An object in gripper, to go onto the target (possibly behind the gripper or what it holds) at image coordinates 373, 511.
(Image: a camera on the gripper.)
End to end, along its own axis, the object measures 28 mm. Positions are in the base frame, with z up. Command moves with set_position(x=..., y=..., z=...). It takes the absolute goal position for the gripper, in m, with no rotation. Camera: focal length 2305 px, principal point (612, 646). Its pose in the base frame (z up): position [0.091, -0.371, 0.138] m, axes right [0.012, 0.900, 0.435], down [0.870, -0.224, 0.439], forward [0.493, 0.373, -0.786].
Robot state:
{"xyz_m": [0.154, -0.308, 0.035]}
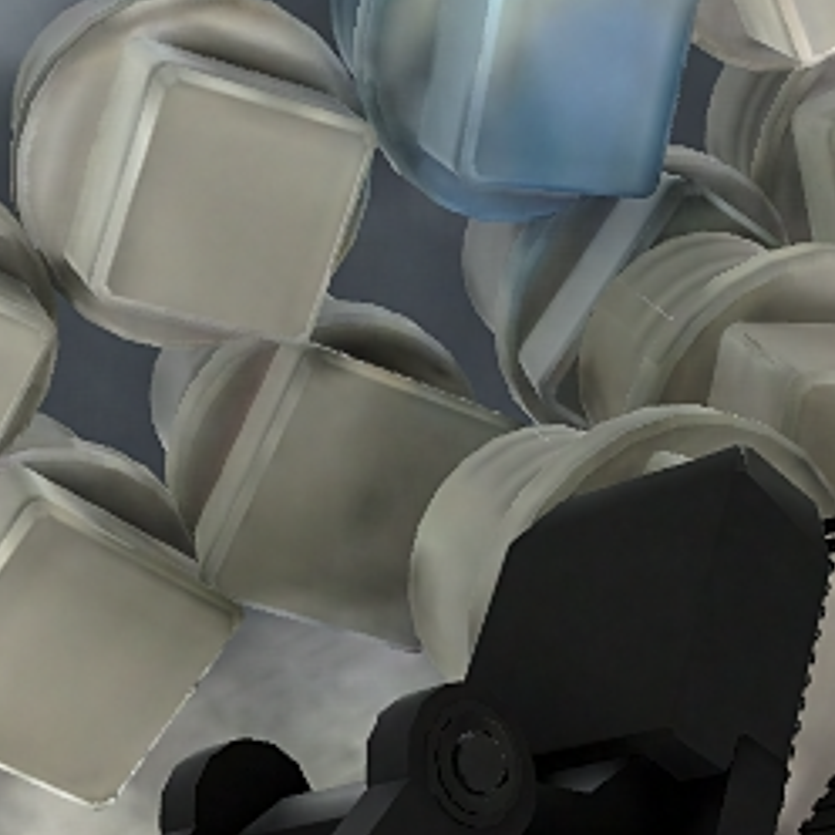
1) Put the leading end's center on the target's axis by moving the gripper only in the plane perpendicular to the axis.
set_position(x=0.159, y=-0.311, z=0.035)
